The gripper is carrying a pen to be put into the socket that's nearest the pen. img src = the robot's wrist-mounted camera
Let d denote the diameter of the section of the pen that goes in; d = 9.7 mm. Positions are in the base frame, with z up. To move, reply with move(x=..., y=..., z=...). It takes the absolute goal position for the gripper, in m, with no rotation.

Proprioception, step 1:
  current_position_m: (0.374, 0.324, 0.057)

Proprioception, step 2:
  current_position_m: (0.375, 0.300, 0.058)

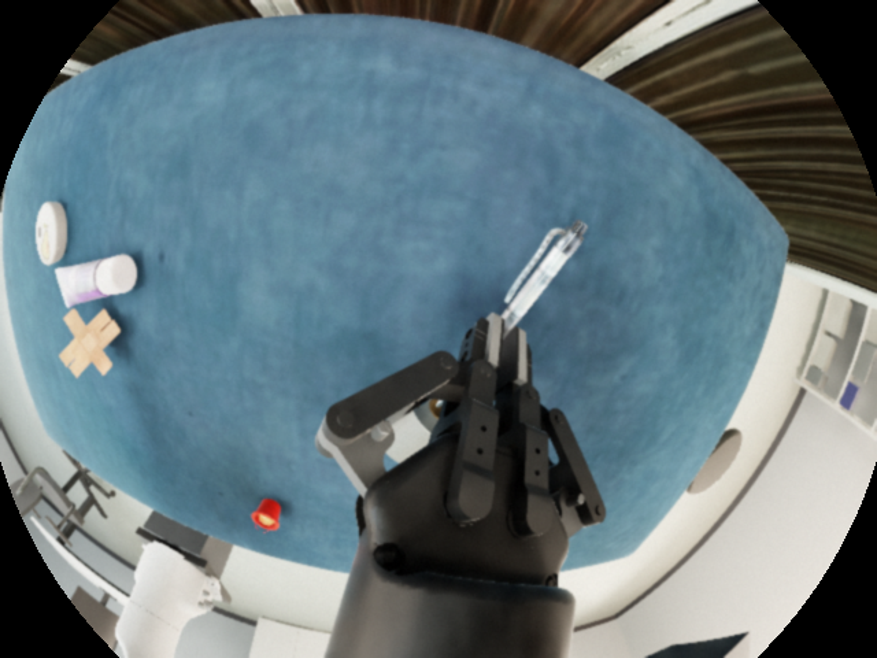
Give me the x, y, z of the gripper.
(0.375, 0.300, 0.058)
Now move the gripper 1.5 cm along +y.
move(x=0.375, y=0.315, z=0.058)
